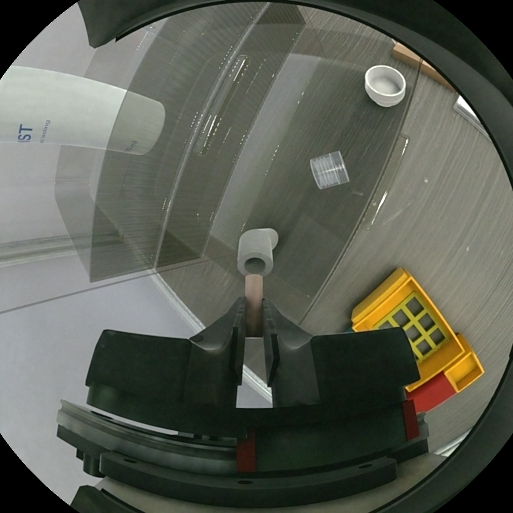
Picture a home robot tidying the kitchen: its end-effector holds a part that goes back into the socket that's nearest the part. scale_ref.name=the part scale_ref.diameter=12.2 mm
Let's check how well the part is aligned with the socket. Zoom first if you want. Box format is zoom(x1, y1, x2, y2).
zoom(200, 210, 320, 330)
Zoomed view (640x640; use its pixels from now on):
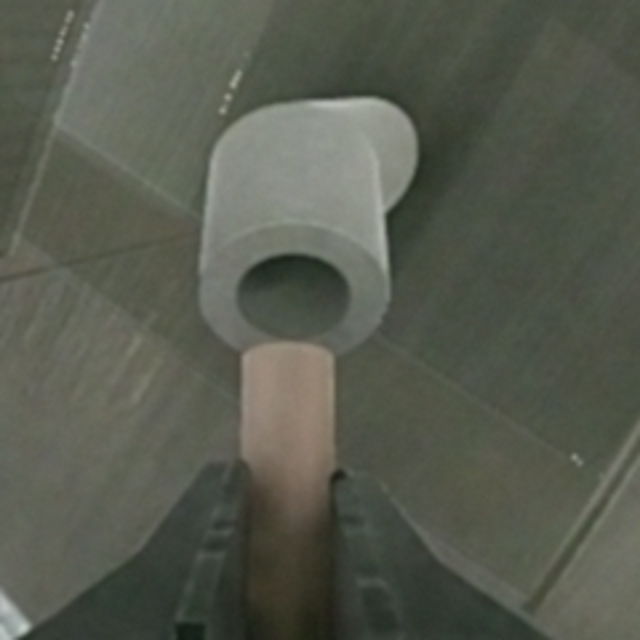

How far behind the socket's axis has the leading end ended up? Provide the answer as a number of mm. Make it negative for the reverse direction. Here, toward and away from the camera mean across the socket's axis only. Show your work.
Leading end at (288, 357), socket at (293, 297)
Gap along the axis ≈ 12.9 mm
Pushed straight in, it lands at (288, 294)
Its miss has a component of 2.7 px toward the viewer
Scale that way ≈ 5.1 px/mm
Offset = 2.7 / 5.1 = 0.5 mm
=> -0.5

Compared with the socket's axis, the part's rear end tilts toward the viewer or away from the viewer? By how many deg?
25° away

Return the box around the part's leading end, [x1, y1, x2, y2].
[243, 342, 332, 372]

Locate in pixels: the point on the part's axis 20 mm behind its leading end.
(287, 500)

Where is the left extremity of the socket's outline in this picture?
(235, 297)

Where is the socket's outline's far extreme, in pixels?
(292, 339)

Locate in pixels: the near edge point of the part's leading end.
(288, 342)

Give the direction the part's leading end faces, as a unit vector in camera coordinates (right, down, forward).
[0.00, -0.91, 0.42]

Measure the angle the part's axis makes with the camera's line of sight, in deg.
70

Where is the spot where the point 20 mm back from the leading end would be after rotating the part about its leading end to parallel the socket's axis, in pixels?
(286, 470)
